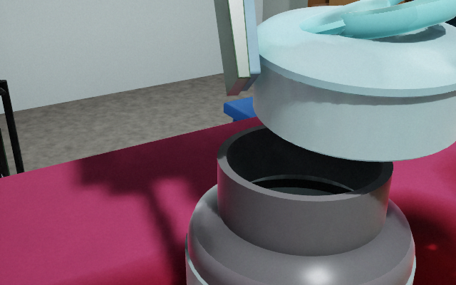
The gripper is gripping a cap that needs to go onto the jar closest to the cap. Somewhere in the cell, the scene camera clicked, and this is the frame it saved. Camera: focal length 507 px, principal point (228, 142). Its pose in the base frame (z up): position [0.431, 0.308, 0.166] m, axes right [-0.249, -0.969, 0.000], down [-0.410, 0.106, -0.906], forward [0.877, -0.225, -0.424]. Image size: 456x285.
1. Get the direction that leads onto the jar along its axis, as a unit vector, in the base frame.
[0.00, 0.00, -1.00]
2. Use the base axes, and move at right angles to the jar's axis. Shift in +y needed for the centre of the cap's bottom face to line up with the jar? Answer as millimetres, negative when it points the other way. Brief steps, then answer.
Move right ≈ -14.5 mm, along [-0.45, -0.89, 0.00]
Move away from the camera ≈ -2.9 mm, along [0.89, -0.45, 0.00]
y: -14.5 × -0.89 + -2.9 × -0.45 = 14.2 mm
Answer: +14.2
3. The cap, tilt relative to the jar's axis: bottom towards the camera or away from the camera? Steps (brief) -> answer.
Bottom at (353, 108)
30 mm back along its center line: (368, 14)
If it were straight, that would be at (364, 12)
The difference has a component of 1.8 px towards the camera
At about 0.67 px/mm, that's 1.8 / 0.67 = 2.7 mm
Its top leans asin(2.7 / 30) = 5° that way, so its bottom points away from the camera
Answer: away
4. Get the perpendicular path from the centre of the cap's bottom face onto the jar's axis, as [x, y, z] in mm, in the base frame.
[3.8, 14.3, 0.0]
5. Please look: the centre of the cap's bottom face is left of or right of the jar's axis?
right
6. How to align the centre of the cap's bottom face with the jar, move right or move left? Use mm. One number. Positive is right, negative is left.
-14.5
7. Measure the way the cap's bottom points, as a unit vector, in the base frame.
[0.10, -0.01, -1.00]
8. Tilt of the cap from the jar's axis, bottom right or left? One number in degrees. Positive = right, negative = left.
-2
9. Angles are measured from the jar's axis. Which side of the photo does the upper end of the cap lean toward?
The right.
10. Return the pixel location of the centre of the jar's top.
(303, 155)
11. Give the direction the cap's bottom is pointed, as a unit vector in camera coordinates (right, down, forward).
[-0.01, 0.86, 0.51]
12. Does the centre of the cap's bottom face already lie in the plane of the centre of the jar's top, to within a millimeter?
no
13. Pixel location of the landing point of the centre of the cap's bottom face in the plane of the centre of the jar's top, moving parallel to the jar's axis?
(348, 155)
